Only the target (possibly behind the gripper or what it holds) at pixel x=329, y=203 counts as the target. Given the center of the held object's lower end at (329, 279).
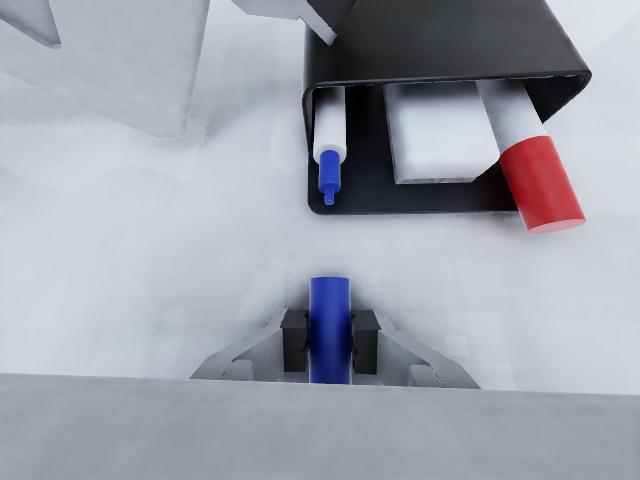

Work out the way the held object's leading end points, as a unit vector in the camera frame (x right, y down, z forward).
[0.01, -0.95, 0.31]
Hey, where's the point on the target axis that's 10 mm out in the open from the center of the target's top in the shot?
(329, 222)
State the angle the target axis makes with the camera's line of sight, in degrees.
61.5
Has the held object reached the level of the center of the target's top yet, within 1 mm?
No
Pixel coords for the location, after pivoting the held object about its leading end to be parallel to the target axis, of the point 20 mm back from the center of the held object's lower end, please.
(330, 325)
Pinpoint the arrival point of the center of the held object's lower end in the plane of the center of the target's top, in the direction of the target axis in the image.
(329, 211)
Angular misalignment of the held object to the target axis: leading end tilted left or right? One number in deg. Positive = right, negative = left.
0.2
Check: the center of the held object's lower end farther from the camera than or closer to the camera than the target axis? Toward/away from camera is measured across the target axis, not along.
Farther
